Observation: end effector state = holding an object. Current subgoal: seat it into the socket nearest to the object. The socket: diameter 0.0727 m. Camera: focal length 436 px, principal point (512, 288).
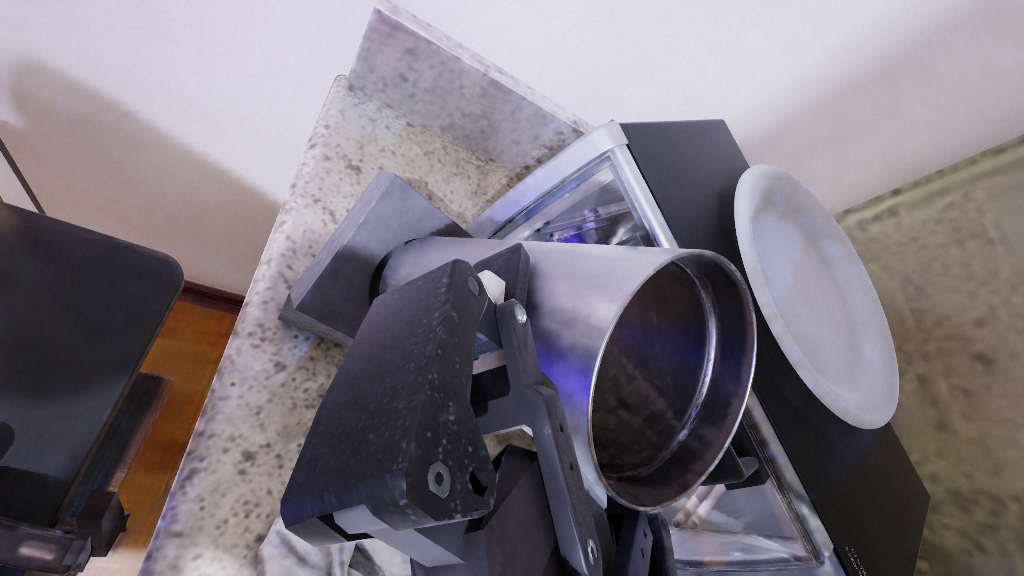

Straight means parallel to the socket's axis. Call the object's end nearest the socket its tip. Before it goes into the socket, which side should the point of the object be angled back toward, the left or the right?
It should be angled back toward the right.
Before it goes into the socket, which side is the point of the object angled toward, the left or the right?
It's angled toward the left.
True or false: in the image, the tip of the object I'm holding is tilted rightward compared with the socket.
False
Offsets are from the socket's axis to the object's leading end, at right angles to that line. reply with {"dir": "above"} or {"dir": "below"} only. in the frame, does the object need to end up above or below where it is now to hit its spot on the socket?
{"dir": "below"}
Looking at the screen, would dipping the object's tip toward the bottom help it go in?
No
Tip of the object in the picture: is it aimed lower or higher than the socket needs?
lower
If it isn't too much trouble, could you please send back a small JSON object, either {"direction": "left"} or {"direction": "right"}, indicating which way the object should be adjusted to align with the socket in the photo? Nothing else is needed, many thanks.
{"direction": "left"}
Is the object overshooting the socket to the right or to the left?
right
